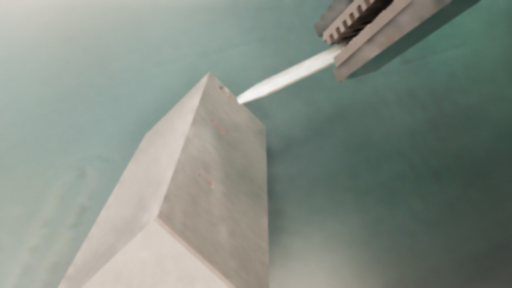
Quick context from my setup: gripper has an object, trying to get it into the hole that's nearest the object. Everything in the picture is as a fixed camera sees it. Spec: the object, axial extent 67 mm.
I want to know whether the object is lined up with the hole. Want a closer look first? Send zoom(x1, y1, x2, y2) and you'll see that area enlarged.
zoom(190, 0, 360, 170)
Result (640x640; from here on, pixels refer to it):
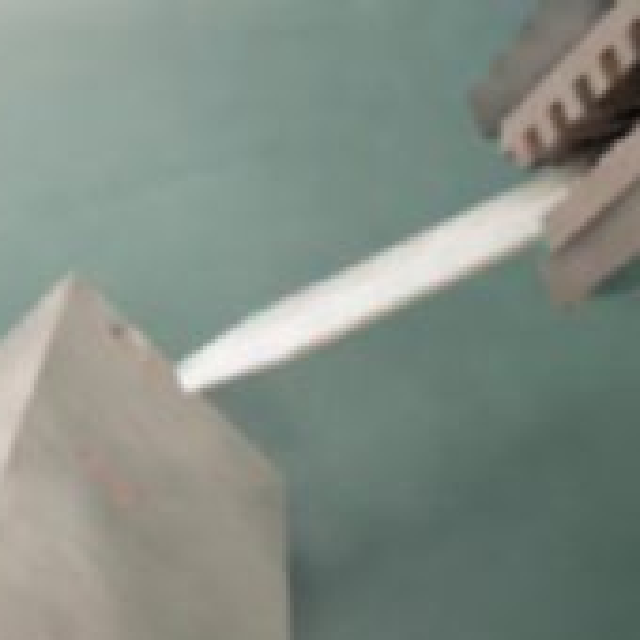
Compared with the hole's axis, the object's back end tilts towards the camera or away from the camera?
towards
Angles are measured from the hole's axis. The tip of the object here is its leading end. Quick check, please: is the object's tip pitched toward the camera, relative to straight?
No
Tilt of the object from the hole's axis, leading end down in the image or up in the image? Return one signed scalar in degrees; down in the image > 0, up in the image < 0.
-17
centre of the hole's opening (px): (107, 478)
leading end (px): (183, 379)
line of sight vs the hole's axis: 76°
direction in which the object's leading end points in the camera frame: [-0.86, 0.39, 0.32]
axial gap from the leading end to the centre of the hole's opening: 10 mm
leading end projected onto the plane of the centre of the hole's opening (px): (95, 463)
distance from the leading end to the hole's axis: 2 mm
